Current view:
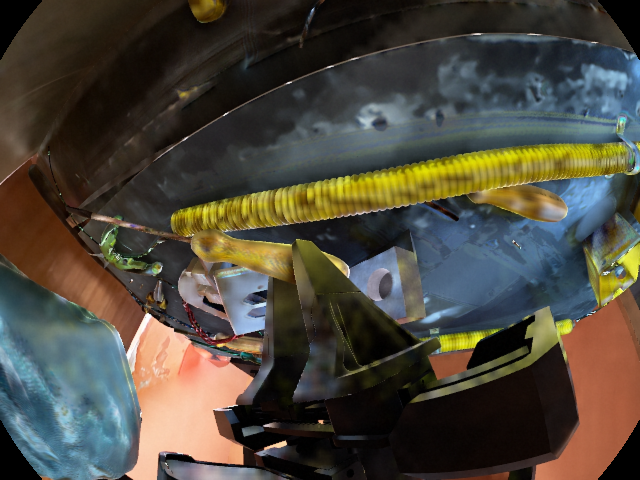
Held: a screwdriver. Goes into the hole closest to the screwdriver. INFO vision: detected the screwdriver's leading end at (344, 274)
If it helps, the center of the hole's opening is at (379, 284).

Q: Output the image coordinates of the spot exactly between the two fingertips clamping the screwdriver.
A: (289, 255)

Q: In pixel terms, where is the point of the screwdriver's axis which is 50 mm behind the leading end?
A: (266, 259)

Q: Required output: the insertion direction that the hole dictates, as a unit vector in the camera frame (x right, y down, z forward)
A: [0.81, 0.23, 0.54]

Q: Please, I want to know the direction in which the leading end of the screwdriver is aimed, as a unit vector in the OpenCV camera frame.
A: [0.81, 0.22, 0.55]

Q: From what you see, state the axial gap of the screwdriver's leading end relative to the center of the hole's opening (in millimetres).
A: 29.2 mm

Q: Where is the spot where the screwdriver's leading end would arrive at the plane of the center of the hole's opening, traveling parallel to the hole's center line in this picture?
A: (376, 280)

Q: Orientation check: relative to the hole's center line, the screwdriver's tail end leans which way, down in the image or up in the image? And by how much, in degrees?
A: down, 1 degree

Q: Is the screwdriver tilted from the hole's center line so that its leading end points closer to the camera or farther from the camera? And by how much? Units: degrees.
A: 0 degrees

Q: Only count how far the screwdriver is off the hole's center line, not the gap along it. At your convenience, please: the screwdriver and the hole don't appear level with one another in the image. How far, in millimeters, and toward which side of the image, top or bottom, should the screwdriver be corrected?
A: Toward the bottom, 2.1 mm

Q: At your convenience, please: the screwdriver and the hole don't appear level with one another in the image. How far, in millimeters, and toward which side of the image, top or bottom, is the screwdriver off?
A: Toward the top, 2.1 mm

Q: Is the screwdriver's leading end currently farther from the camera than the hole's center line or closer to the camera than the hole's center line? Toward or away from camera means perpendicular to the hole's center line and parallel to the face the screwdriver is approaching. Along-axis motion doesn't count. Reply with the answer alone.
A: farther

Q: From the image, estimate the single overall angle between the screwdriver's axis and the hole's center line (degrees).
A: 1 degree
